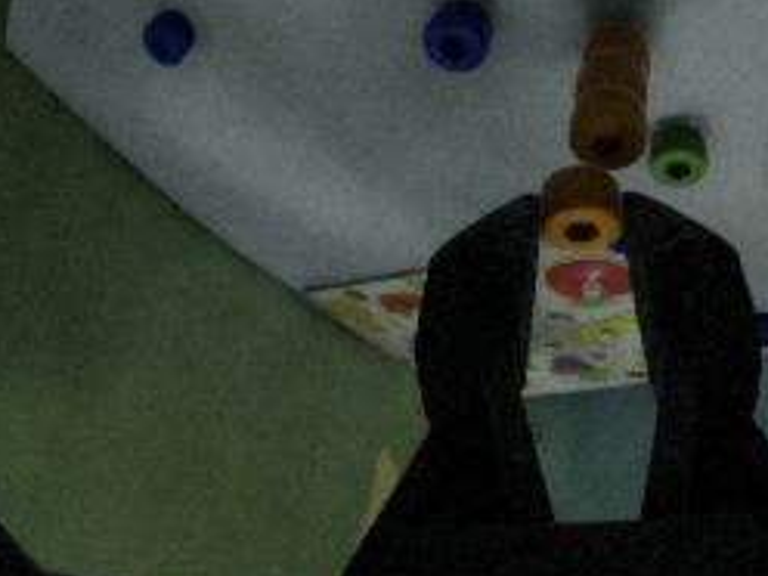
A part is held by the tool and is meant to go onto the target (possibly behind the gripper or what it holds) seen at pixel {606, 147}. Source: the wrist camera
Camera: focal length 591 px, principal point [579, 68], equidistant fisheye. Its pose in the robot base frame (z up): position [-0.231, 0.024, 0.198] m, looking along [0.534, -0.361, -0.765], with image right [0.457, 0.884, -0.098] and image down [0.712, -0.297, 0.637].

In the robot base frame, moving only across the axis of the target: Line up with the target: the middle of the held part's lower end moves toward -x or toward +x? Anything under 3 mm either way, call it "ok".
-x
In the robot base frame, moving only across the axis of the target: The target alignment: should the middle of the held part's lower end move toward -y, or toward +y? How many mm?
+y, 11 mm
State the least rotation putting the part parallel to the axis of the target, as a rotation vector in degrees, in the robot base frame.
[7, -3, 0]
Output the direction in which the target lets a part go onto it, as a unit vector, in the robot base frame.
[0.00, 0.00, -1.00]
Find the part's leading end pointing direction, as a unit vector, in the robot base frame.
[-0.05, -0.11, -0.99]
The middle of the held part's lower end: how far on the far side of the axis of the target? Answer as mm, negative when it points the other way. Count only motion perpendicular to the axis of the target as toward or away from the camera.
+9
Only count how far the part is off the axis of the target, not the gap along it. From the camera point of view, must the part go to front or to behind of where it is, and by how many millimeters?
To front, 9 mm
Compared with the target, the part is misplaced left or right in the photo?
Left
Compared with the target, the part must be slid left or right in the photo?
Right
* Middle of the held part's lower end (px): [580, 187]
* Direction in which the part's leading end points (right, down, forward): [-0.03, -0.63, 0.77]
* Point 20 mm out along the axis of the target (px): [602, 192]
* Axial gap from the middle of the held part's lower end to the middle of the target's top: 11 mm
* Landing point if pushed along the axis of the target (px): [583, 162]
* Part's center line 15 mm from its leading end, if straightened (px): [575, 222]
